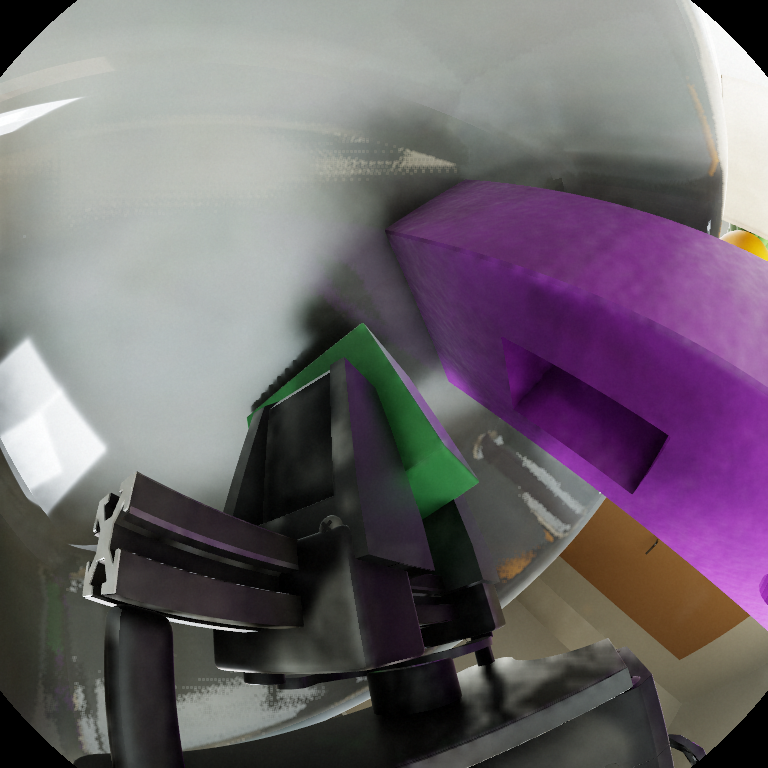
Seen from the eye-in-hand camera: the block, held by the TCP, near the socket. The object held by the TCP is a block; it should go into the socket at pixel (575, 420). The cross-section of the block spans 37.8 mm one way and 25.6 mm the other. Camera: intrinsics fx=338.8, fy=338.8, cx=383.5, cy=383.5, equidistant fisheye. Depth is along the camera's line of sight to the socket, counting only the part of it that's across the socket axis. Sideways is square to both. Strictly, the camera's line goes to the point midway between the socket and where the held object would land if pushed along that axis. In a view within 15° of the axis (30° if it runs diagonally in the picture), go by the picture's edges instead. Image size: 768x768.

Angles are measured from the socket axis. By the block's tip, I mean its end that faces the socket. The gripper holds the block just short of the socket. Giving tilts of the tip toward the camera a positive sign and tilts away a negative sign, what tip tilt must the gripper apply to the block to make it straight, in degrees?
-13.4°

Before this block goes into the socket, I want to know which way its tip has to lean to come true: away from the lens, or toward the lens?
Away from the lens

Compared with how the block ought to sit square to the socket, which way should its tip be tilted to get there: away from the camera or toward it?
Away from the camera

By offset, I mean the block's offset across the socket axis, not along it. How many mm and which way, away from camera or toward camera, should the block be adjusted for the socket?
1.4 mm toward the camera.

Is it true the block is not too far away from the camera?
No

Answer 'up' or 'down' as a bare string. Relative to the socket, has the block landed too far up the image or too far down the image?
up

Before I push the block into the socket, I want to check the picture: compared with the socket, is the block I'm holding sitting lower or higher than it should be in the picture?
higher

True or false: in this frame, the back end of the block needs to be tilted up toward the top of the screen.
False
